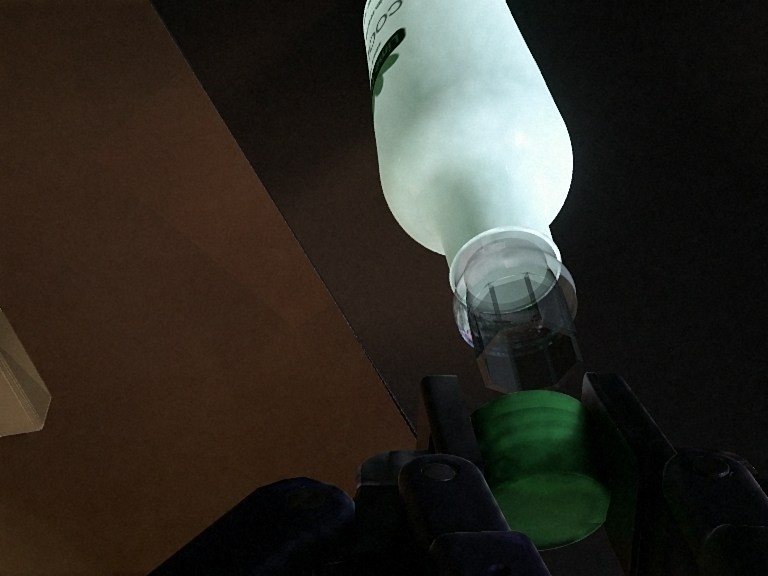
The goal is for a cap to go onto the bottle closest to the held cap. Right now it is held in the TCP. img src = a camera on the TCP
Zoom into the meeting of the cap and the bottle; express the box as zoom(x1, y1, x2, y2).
zoom(350, 250, 640, 540)
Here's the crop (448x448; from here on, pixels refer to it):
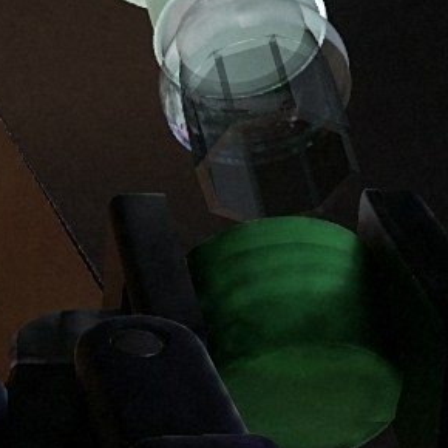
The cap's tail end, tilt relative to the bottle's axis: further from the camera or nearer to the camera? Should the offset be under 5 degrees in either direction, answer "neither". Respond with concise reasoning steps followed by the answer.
If it were straight, the cap would be seen about 51° from end-on
It's seen about 54° from end-on
Its tail end leans 54 - 51 = 3° further from the camera, so its leading end points nearer to the camera
Answer: neither
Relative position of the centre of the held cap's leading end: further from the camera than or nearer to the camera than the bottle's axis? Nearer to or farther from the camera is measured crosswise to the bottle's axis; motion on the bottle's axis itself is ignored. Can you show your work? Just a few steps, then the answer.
Leading end at [271, 281], bottle at [278, 170]
Gap along the axis ≈ 14.9 mm
Pushed straight on, it lands at [248, 191]
Its miss has a component of 14.0 px further from the camera
Scale that way ≈ 5.49 px/mm
Offset = 14.0 / 5.49 = 2.6 mm
Answer: Further
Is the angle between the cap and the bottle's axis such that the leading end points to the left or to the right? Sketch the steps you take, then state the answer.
Leading end at [271, 281]
10 mm back along its center line: [284, 352]
If it were straight, that would be at [287, 348]
The difference has a component of 4.0 px to the left
At about 8.88 px/mm, that's 4.0 / 8.88 = 0.5 mm
Its tail end leans asin(0.5 / 10) = 3° that way, so its leading end points to the right
Answer: Right
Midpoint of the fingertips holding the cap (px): [262, 267]
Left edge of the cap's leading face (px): [165, 302]
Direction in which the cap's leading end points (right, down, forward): [-0.04, -0.69, 0.72]
